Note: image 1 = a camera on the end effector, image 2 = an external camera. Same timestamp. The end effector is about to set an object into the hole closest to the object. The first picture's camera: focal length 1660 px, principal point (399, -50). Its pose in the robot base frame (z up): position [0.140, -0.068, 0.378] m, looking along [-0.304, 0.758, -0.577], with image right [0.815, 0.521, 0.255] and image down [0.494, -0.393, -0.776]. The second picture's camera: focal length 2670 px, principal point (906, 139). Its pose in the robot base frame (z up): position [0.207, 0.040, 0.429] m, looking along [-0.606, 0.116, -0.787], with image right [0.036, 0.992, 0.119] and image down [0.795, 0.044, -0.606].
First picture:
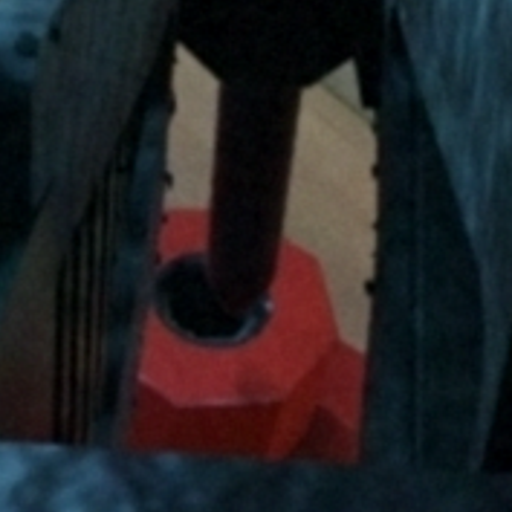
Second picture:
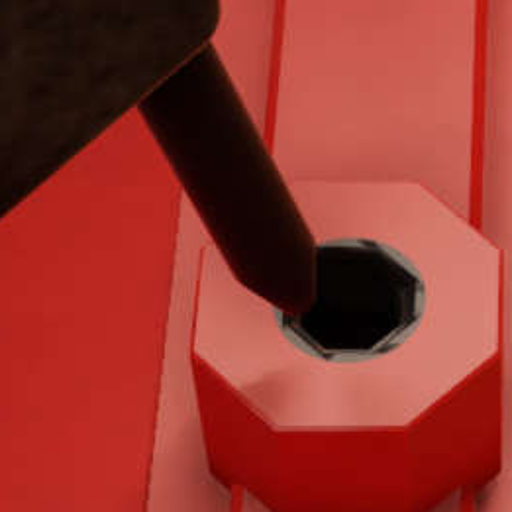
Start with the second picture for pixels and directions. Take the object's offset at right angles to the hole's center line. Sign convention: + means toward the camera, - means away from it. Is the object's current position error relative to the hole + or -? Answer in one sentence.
The error is +.
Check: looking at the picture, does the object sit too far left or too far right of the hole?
Too far left
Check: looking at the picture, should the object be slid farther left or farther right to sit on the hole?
Farther right
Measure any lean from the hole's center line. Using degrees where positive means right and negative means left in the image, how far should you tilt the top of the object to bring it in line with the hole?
14°
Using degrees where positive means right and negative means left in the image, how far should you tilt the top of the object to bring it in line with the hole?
14°
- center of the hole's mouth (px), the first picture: (211, 298)
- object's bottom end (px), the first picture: (237, 303)
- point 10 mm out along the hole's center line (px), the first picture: (233, 221)
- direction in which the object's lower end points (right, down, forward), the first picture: [-0.13, 0.66, 0.74]
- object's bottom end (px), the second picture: (299, 302)
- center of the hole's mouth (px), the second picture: (349, 299)
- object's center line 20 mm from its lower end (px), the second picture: (205, 132)
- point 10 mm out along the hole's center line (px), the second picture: (342, 219)
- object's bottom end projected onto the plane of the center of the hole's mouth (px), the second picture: (303, 341)
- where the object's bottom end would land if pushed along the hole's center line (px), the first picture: (225, 342)
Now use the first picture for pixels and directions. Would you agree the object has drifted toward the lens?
Yes
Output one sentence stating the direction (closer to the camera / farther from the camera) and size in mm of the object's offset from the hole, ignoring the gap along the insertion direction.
The object is 4 mm closer to the camera.
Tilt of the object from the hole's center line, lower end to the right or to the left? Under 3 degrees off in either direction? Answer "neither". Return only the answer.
right
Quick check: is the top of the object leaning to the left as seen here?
Yes.
